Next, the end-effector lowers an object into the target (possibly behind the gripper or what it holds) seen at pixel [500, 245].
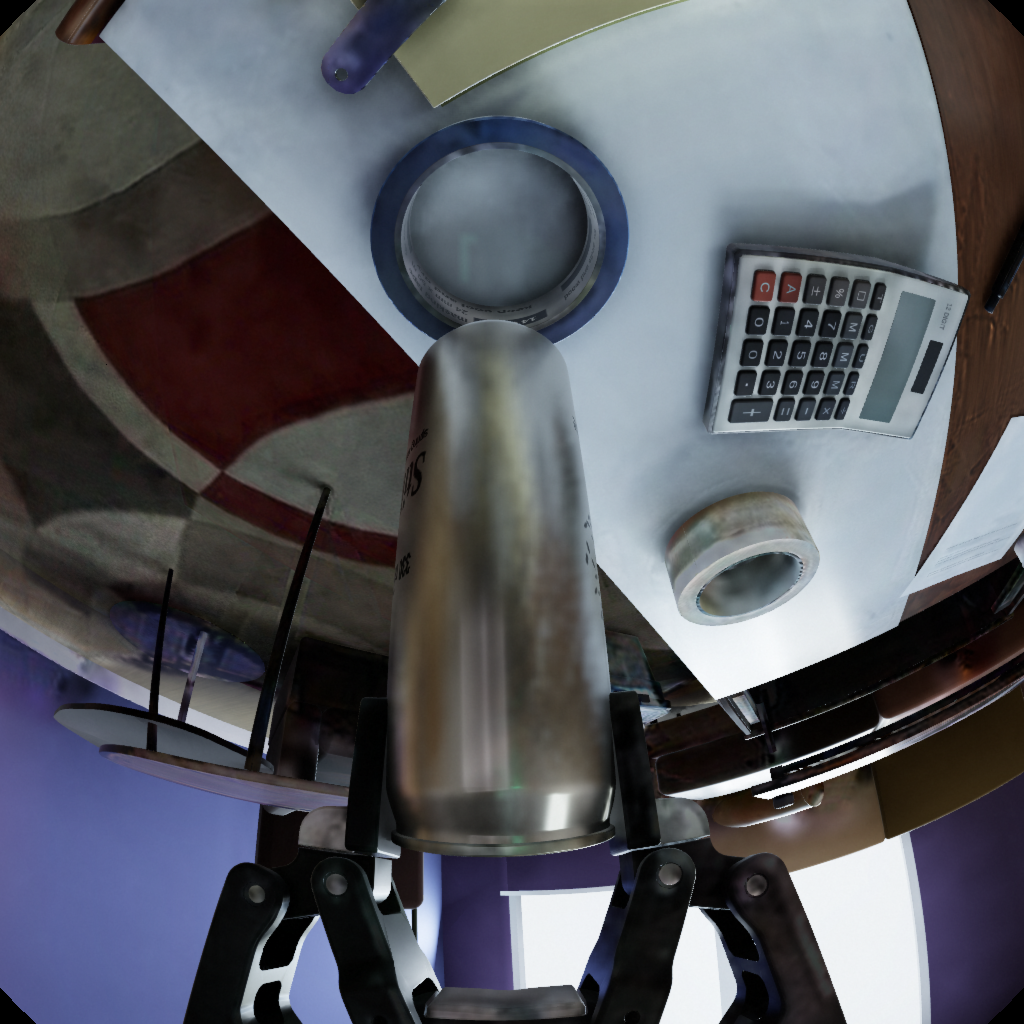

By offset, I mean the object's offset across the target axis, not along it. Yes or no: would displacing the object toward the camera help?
Yes

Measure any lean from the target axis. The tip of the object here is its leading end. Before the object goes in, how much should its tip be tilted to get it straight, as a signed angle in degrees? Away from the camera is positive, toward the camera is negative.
+10°

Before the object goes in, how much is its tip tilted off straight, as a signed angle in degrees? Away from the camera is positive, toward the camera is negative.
-10°

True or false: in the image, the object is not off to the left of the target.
False

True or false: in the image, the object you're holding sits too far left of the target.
True

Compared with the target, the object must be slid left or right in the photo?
Right
